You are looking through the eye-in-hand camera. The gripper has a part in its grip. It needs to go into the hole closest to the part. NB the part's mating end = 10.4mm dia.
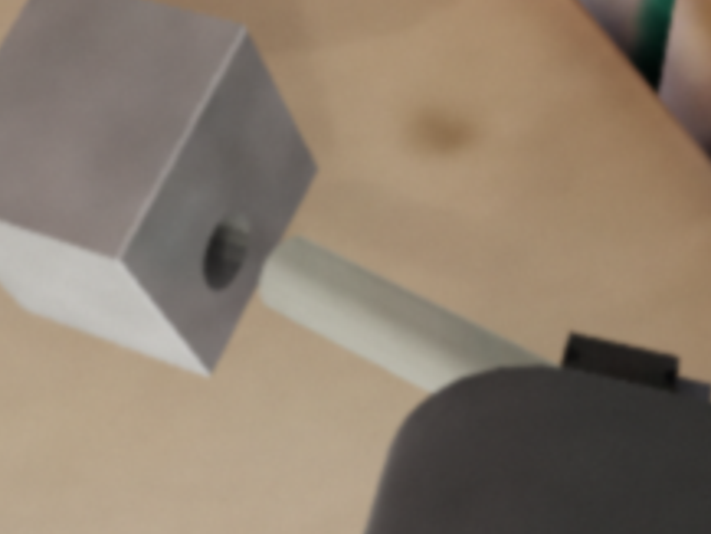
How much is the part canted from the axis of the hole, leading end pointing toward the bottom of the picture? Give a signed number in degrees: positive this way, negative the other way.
-8
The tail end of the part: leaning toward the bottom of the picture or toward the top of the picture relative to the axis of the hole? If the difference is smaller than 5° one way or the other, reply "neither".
Down
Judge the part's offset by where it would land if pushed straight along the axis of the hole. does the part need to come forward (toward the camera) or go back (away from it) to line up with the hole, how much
forward, 4.8 mm
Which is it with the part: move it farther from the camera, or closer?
Move it closer to the camera, 4.8 mm.
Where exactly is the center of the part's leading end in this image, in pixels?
(278, 267)
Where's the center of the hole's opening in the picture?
(226, 251)
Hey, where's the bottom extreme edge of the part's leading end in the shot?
(261, 302)
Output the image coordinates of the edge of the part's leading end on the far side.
(294, 272)
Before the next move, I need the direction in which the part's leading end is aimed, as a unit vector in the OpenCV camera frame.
[-0.79, -0.43, 0.43]
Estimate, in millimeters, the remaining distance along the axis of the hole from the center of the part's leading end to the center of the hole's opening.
5.8 mm
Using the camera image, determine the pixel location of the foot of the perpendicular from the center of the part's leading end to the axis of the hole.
(263, 263)
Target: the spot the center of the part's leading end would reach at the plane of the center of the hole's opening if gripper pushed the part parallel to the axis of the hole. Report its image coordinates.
(242, 255)
